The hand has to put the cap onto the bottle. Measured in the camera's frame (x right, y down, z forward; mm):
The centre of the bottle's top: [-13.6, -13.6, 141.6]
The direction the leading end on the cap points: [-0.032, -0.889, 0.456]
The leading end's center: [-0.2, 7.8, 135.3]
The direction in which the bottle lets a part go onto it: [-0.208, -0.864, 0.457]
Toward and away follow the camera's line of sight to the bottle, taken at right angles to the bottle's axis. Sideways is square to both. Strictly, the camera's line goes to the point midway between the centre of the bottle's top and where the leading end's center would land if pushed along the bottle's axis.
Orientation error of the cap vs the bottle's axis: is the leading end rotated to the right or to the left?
right
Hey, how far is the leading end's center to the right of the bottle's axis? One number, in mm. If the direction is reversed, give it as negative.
8
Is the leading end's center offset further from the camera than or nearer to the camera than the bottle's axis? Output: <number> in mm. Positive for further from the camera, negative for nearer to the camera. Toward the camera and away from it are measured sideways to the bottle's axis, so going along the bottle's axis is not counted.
5
